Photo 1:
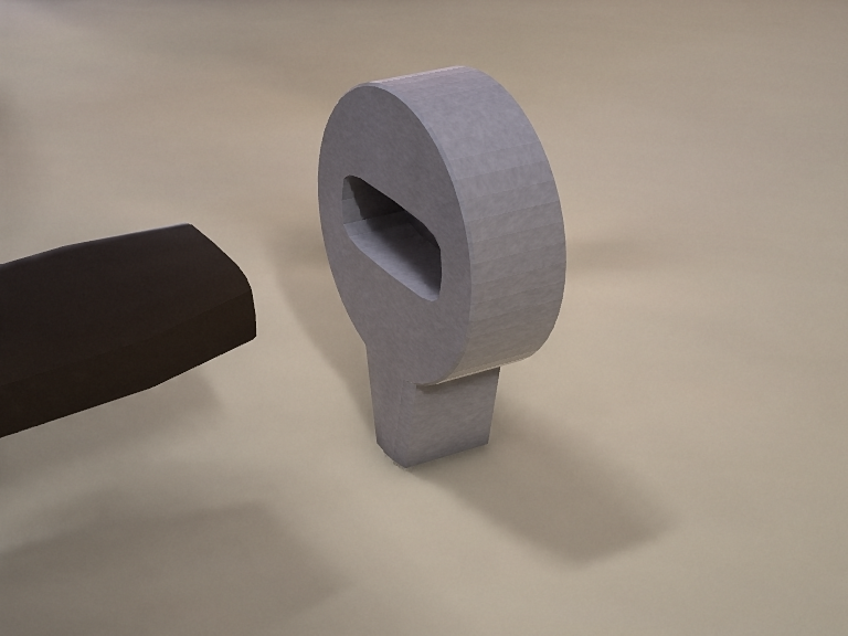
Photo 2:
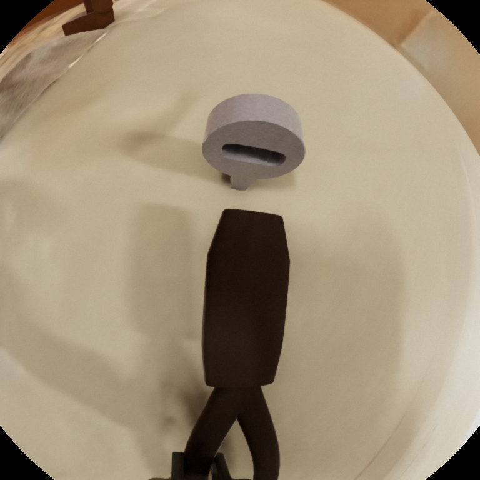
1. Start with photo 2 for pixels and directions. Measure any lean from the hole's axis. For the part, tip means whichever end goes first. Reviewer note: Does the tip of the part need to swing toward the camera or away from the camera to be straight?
The tip needs to swing 5° away from the camera.
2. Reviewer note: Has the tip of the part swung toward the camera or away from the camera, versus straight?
The tip has swung 5° toward the camera.
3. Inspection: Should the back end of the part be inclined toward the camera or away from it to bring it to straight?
The back end should be inclined 5° toward the camera.
